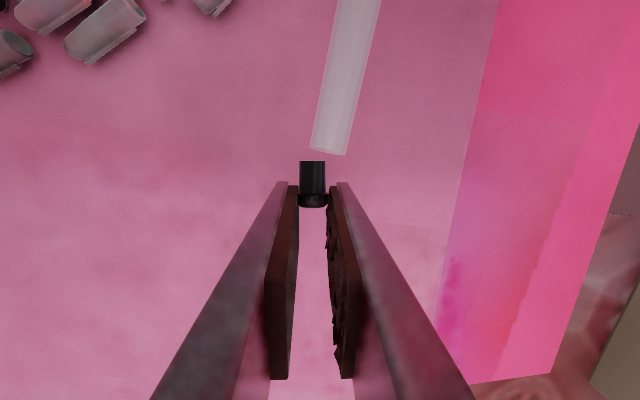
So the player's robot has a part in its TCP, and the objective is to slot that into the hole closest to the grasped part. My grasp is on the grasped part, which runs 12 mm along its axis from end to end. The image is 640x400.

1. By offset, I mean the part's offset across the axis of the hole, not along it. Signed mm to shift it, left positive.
-3.3 mm
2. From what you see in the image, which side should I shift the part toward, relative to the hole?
The right
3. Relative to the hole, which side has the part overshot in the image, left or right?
Left
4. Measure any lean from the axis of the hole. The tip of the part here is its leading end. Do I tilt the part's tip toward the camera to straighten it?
Yes.
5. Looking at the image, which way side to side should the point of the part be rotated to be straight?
Right
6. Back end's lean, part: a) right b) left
a
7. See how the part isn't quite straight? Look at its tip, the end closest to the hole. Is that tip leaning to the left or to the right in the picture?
Left
